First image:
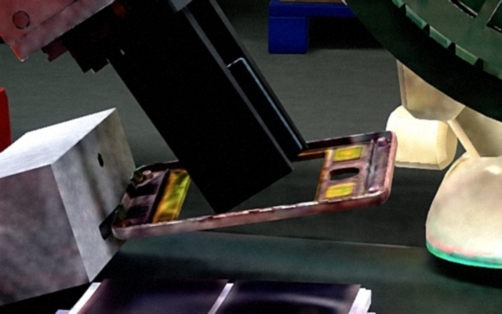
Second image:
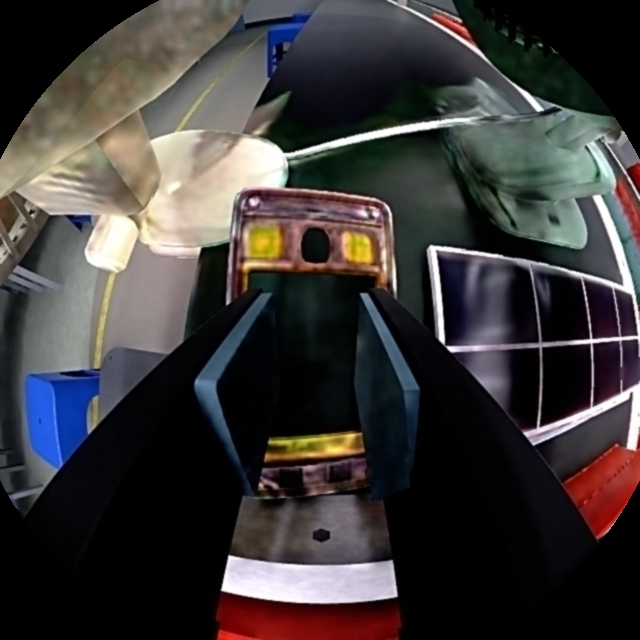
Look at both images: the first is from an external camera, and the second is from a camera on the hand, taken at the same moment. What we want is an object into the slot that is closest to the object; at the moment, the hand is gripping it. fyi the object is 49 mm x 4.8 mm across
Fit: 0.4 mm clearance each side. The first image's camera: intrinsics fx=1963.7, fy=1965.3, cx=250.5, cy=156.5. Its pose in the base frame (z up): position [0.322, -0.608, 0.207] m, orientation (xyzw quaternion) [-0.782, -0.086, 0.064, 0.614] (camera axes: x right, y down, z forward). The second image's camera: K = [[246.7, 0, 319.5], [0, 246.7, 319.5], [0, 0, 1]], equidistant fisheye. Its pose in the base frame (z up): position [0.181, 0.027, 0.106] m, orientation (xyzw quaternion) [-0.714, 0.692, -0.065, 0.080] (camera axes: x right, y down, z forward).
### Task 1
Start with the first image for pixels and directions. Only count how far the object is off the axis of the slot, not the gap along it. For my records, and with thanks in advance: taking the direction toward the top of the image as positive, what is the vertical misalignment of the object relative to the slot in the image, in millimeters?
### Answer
+3.4 mm
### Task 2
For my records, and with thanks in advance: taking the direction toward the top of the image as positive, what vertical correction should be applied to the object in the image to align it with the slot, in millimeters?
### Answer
-3.4 mm
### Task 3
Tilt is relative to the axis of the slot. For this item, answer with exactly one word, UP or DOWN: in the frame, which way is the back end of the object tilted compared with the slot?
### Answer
DOWN
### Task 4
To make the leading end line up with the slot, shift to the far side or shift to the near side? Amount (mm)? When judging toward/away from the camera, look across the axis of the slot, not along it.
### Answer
near side, 1.2 mm
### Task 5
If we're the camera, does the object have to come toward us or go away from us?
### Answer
toward us
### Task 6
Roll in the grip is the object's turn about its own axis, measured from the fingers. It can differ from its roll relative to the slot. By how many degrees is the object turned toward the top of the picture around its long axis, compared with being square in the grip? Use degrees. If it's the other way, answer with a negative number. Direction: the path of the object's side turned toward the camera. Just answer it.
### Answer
-13
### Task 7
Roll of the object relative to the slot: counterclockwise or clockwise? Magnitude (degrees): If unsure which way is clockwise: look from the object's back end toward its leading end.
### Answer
counterclockwise, 13 deg
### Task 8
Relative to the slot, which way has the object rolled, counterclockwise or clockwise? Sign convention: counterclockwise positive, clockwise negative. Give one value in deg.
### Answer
13
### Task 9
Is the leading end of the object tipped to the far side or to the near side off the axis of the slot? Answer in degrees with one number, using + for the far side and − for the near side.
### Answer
-1
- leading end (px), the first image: (123, 203)
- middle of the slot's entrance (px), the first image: (118, 214)
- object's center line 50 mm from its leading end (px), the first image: (262, 184)
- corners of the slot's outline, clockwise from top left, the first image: (132, 189), (137, 204), (103, 241), (98, 226)
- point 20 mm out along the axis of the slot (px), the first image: (172, 200)
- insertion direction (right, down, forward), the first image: [-0.94, 0.25, 0.23]
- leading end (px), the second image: (316, 491)
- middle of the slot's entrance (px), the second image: (322, 490)
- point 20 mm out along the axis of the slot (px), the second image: (321, 446)
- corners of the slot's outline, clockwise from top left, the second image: (253, 481), (391, 480), (394, 490), (250, 491)
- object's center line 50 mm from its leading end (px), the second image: (315, 343)
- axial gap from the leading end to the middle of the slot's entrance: 2.6 mm
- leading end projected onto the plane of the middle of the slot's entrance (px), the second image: (316, 496)
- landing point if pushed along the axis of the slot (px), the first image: (117, 205)
